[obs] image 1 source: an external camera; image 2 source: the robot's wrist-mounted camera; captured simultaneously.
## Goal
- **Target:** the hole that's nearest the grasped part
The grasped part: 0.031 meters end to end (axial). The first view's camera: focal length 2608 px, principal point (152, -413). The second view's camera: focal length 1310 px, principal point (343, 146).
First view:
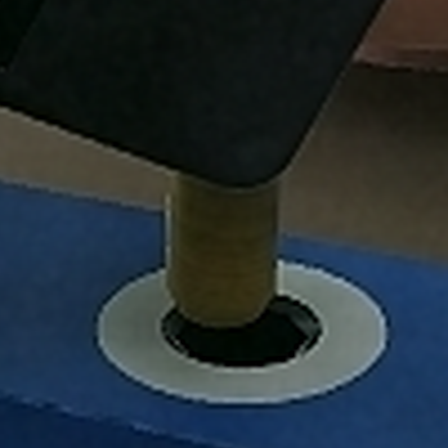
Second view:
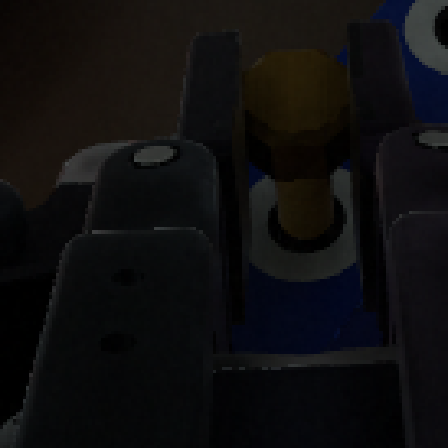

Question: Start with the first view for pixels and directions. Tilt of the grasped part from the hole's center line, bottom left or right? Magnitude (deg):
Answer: Left, 2 deg

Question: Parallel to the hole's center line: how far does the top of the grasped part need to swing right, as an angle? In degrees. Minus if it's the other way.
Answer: -2

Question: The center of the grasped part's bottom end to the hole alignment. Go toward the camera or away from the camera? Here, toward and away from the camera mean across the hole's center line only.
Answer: Away
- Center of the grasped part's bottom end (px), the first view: (219, 306)
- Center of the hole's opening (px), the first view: (242, 327)
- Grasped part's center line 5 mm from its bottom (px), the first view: (222, 245)
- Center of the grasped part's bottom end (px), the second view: (306, 222)
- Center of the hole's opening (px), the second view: (306, 220)
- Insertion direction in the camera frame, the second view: [0.10, 0.58, 0.81]
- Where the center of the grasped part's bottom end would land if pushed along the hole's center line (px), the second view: (308, 229)
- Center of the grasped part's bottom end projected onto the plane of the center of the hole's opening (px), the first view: (219, 332)
